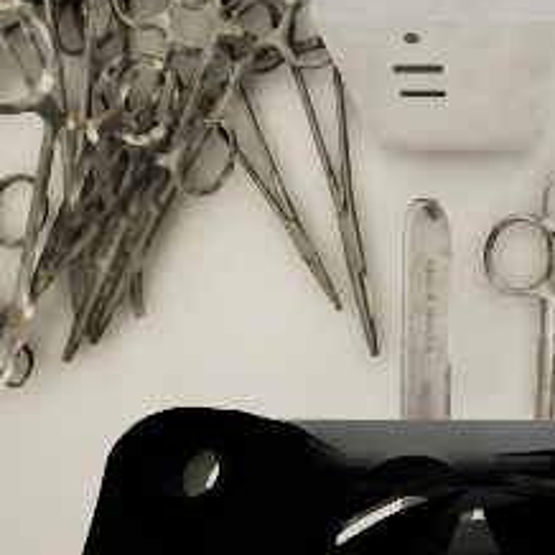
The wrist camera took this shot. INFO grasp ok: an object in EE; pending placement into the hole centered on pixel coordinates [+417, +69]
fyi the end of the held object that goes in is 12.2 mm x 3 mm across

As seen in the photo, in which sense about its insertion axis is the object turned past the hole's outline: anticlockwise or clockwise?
clockwise

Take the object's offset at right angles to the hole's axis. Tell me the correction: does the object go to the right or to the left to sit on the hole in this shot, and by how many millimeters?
To the left, 4 millimeters

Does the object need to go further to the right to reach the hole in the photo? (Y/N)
N

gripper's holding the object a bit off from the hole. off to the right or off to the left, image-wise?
to the right

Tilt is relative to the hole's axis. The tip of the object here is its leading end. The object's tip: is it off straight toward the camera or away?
Away, by 4.4°.

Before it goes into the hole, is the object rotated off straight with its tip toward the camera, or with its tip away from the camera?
It's rotated with its tip away from the camera.

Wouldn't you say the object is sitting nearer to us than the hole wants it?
Yes
